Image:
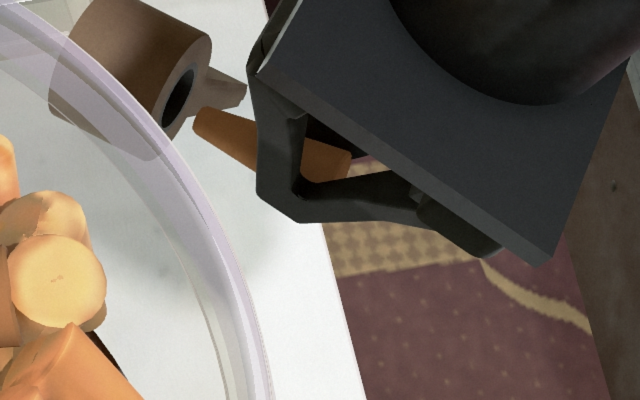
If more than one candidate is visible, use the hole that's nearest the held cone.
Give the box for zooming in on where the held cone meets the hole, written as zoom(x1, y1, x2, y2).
zoom(130, 20, 400, 290)
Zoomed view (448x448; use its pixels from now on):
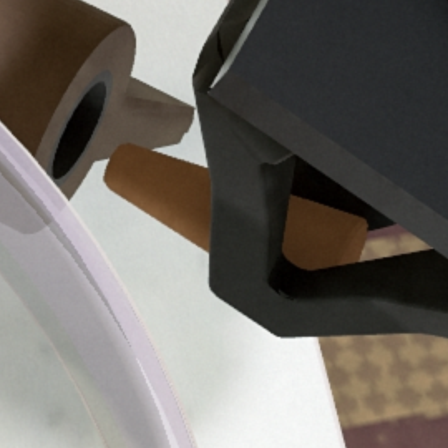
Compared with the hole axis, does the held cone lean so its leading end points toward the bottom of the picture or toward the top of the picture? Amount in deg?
down, 1°
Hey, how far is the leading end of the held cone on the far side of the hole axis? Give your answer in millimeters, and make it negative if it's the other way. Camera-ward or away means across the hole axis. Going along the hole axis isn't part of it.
-7.0
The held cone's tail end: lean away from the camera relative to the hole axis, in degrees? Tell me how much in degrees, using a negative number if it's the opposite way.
-1
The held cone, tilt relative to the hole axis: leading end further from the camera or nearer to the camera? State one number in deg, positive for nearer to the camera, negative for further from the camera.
-1
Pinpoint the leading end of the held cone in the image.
(112, 162)
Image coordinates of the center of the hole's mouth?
(79, 130)
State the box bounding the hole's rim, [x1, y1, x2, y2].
[52, 81, 106, 179]
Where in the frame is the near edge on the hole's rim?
(66, 124)
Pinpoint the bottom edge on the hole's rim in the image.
(55, 179)
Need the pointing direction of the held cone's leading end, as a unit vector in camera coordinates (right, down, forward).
[-0.89, -0.42, 0.17]
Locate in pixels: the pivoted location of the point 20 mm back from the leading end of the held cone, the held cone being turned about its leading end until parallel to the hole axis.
(226, 220)
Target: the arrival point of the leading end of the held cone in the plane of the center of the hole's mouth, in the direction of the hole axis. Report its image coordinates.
(62, 137)
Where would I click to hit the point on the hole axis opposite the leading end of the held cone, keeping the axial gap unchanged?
(127, 154)
